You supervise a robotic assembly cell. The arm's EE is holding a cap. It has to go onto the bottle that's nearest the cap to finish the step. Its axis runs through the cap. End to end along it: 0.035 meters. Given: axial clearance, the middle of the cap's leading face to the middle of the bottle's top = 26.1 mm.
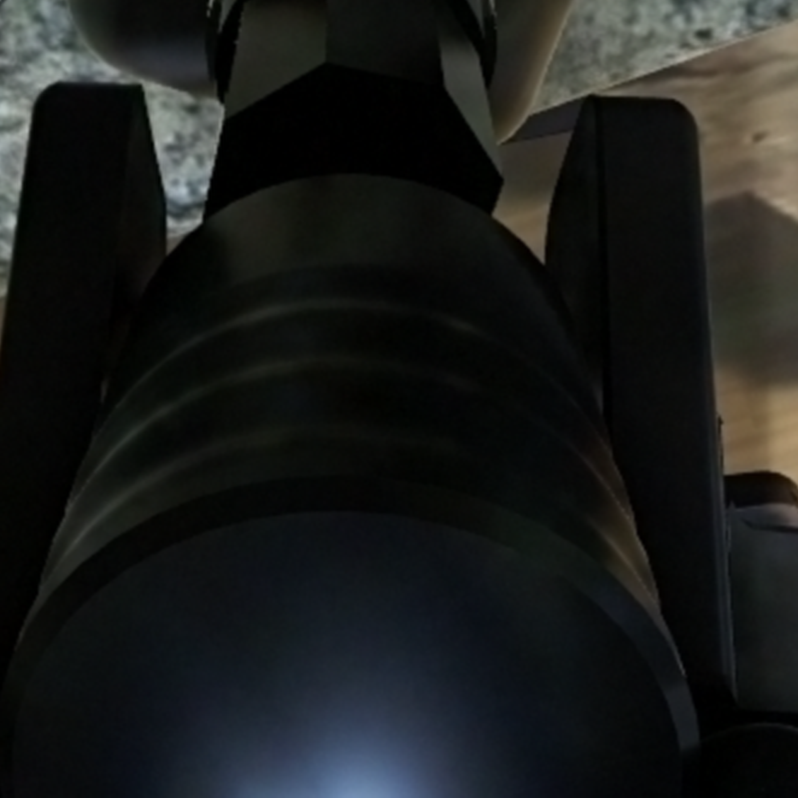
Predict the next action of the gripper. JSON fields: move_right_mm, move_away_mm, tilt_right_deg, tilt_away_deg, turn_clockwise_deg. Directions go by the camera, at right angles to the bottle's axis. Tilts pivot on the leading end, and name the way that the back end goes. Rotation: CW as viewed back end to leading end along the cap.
{"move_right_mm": 0.1, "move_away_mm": 0.2, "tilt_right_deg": 1, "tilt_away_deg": 8, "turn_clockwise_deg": 0}
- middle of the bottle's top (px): (351,201)
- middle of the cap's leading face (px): (351,389)
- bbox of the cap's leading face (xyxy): [124, 175, 582, 578]
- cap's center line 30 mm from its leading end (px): (346,704)
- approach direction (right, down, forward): [0.03, -0.50, 0.87]
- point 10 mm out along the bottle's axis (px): (352,264)
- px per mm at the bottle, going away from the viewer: 10.4
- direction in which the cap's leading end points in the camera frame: [0.04, -0.37, 0.93]
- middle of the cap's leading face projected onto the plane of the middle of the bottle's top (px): (350,199)
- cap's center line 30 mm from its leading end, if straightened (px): (353,769)
